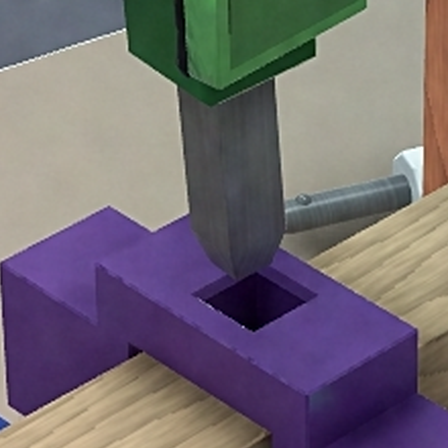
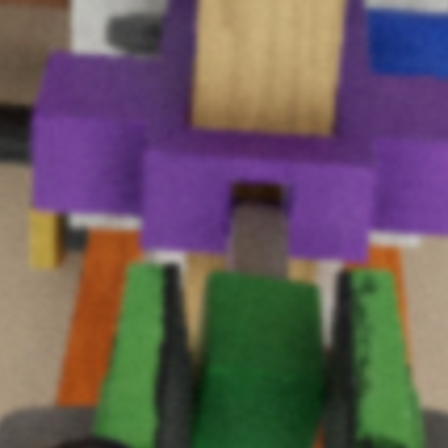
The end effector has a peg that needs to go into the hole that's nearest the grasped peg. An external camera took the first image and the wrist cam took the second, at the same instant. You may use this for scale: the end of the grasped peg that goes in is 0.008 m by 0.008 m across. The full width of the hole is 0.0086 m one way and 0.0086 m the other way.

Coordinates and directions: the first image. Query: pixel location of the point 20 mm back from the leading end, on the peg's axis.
(229, 119)
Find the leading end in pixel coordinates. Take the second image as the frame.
(256, 217)
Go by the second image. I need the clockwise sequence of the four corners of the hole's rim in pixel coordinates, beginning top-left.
(228, 182), (289, 186), (285, 236), (225, 232)
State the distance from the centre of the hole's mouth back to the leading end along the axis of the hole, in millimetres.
5 mm
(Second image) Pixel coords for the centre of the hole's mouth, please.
(257, 209)
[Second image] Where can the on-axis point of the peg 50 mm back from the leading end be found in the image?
(255, 418)
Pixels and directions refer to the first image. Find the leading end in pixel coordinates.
(241, 264)
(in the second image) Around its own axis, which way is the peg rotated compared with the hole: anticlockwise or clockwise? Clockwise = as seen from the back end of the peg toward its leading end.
Clockwise
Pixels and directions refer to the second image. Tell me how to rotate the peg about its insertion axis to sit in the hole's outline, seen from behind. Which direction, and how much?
Counterclockwise, 6 degrees
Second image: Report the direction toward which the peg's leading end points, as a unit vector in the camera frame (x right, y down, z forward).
[-0.05, -0.46, 0.89]
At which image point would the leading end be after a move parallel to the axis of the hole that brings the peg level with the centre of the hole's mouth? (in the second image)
(257, 198)
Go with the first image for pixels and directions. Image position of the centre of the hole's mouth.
(254, 294)
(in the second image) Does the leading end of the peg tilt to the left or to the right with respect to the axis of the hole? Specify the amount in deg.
Left, 1°
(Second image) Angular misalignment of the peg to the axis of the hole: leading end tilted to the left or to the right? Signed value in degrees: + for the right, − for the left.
-1
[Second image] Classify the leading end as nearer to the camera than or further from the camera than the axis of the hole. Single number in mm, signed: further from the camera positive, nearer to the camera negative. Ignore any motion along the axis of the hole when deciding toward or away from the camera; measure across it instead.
-2
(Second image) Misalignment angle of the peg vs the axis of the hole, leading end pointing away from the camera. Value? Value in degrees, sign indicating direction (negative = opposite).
3
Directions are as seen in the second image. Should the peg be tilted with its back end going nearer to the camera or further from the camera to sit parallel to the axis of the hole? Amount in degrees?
Further, 3°
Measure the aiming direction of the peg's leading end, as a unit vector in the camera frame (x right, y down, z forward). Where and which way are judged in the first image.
[0.03, 0.80, 0.60]
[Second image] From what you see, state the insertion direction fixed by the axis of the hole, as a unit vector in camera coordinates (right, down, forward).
[-0.02, -0.51, 0.86]
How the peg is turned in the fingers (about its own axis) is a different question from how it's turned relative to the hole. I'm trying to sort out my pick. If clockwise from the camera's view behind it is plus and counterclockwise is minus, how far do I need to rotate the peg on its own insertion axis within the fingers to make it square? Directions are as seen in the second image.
-7°
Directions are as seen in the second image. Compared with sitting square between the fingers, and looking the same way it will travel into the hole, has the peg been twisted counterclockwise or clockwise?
clockwise
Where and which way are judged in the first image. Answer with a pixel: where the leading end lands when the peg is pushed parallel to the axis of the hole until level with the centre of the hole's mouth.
(242, 302)
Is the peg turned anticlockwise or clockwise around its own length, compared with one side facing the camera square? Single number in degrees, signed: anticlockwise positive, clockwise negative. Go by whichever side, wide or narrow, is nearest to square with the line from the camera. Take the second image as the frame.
-9
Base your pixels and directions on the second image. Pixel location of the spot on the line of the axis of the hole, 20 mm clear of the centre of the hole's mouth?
(254, 284)
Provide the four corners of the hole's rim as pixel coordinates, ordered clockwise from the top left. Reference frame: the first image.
(197, 294), (256, 262), (311, 295), (253, 328)
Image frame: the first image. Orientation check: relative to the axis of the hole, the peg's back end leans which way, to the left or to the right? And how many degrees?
Left, 3°
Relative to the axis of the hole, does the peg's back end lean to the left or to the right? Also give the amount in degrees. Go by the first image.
Left, 3°
